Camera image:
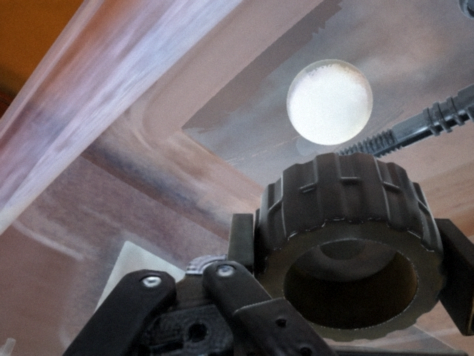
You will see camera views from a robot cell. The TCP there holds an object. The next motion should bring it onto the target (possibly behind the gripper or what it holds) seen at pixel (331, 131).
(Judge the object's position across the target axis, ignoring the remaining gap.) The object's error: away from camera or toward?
Away from the camera.
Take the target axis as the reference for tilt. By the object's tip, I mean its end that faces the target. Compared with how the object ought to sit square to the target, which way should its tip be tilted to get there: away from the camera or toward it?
Toward it
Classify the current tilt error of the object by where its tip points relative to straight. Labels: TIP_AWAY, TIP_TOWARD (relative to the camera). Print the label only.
TIP_AWAY
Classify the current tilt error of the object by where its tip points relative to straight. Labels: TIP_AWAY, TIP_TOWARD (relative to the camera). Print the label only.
TIP_AWAY
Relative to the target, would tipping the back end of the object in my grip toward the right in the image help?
No
